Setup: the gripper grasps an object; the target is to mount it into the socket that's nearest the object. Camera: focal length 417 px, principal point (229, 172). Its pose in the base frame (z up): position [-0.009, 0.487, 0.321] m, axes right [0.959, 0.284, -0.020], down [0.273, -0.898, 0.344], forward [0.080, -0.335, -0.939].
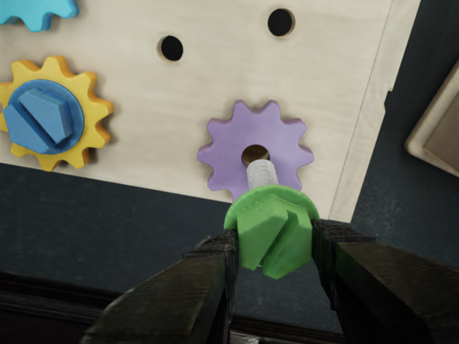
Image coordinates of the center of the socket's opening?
(255, 158)
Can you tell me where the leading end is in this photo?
(261, 168)
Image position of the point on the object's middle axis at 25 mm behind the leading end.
(267, 196)
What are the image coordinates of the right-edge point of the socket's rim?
(269, 156)
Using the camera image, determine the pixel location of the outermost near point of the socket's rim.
(253, 144)
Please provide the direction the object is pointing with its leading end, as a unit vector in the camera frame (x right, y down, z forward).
[-0.02, -0.45, 0.89]
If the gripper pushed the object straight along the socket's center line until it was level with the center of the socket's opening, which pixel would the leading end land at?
(261, 165)
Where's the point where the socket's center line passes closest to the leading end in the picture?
(255, 161)
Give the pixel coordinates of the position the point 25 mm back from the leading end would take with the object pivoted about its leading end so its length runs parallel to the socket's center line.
(265, 189)
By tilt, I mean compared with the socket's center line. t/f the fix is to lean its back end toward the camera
true
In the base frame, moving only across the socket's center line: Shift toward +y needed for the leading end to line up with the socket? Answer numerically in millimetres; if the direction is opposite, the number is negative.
2.6
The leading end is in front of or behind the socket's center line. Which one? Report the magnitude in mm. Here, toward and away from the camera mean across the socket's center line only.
4.0 mm behind
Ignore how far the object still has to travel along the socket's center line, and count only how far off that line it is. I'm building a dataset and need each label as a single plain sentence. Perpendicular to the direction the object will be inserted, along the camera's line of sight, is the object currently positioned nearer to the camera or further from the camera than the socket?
It is positioned further from the camera.
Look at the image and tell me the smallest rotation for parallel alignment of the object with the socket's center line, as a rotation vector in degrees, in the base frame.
[-6, -4, 0]
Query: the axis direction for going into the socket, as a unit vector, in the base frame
[0.00, 0.00, -1.00]
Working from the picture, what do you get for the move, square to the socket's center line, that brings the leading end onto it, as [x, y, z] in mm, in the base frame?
[-3.7, 2.6, 0.0]
